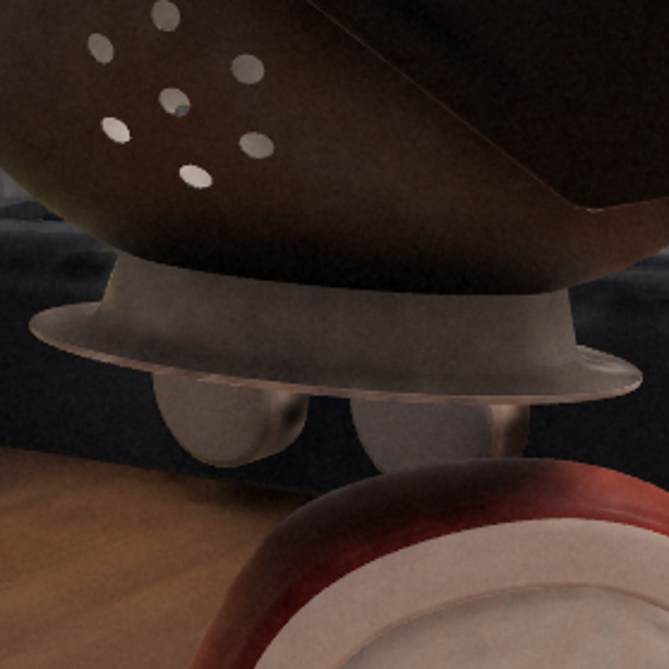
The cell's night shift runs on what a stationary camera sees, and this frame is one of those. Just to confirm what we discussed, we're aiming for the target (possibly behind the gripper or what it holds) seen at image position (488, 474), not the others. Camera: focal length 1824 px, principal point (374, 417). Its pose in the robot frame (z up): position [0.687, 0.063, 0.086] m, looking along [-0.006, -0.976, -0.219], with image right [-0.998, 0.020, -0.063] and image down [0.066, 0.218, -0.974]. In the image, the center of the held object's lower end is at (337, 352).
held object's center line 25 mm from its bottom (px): (358, 98)
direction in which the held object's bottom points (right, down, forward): [-0.09, 0.98, 0.18]
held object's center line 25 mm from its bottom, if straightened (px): (319, 98)
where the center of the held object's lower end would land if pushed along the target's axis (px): (345, 469)
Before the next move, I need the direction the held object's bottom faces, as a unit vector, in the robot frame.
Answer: [0.15, 0.04, -0.99]
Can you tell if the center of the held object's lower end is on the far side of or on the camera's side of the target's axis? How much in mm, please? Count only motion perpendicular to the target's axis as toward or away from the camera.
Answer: far side, 5.1 mm
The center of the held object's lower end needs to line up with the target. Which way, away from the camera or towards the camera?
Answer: towards
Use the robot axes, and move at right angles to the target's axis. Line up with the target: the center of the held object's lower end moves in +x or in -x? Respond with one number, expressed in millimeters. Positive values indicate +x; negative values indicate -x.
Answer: -14.1
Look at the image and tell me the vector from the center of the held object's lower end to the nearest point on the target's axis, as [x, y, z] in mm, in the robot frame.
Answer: [-14.1, 5.5, 0.0]
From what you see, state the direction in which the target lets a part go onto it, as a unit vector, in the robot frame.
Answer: [0.00, 0.00, -1.00]
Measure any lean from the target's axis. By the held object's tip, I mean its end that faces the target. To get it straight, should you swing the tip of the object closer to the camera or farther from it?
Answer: farther
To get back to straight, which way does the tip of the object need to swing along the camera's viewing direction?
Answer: Away from the camera
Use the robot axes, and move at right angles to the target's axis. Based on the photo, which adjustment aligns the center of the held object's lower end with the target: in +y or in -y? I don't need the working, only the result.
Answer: +y
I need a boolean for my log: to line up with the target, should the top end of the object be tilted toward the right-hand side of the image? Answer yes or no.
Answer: no
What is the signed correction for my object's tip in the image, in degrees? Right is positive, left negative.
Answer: 9°
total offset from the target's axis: 15.1 mm
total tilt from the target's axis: 9 deg
